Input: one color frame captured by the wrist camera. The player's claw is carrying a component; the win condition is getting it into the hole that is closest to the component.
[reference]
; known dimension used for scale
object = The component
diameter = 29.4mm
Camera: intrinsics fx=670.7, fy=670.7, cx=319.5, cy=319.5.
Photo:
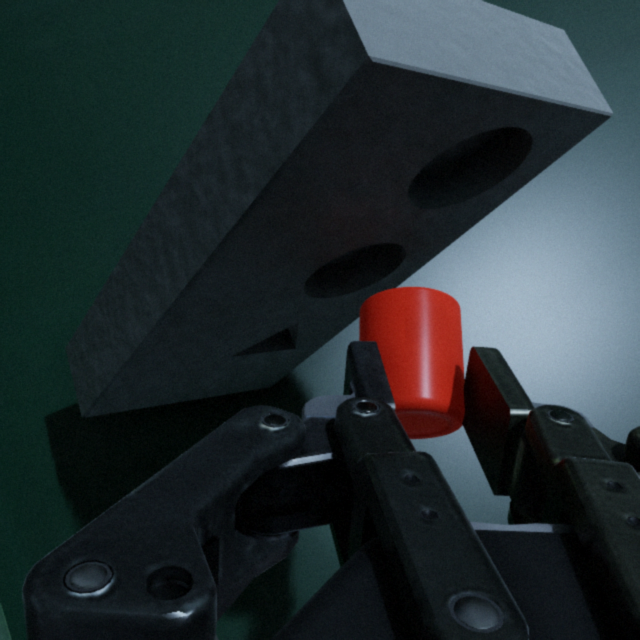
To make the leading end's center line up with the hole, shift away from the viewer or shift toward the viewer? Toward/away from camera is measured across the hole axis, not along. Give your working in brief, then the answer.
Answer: Leading end at (409, 310), hole at (355, 272)
Gap along the axis ≈ 19.7 mm
Pushed straight in, it lands at (385, 253)
Its miss has a component of 6.0 px toward the viewer
Scale that way ≈ 1.18 px/mm
Offset = 6.0 / 1.18 = 5.1 mm
So: Away
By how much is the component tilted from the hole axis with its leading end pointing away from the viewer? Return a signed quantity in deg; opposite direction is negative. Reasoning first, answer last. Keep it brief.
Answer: If it were straight, the component would be seen about 74° from end-on
It's seen about 62° from end-on
Its rear end leans 74 - 62 = 12° toward the viewer, so its leading end points away from the viewer
So: 12
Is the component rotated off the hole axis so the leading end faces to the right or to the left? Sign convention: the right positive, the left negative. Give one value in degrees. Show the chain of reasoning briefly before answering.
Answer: Leading end at (409, 310)
30 mm back along its center line: (411, 407)
If it were straight, that would be at (449, 405)
The difference has a component of 35.8 px to the left
At about 3.62 px/mm, that's 35.8 / 3.62 = 9.9 mm
Its rear end leans asin(9.9 / 30) = 19° that way, so its leading end points to the right
So: 19
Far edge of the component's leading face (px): (413, 332)
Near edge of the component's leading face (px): (404, 285)
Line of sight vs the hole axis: 69 deg
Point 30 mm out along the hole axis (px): (390, 359)
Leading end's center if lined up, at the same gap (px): (377, 328)
